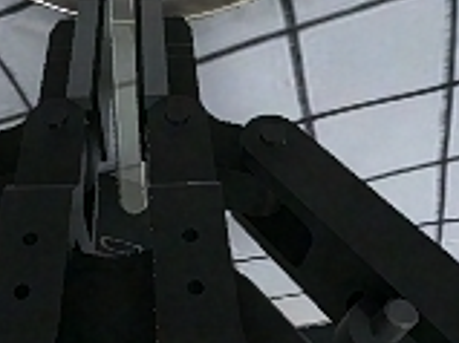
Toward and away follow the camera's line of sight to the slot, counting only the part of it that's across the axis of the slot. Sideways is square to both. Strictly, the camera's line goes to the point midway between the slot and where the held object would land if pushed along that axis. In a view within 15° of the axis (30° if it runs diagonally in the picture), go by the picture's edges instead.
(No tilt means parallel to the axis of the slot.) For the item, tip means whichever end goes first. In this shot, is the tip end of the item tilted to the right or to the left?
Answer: It's tilted to the right.

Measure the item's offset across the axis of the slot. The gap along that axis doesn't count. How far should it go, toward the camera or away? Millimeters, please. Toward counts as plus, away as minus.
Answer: +3.6 mm

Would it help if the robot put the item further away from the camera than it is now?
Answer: No

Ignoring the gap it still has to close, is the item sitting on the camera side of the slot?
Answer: No
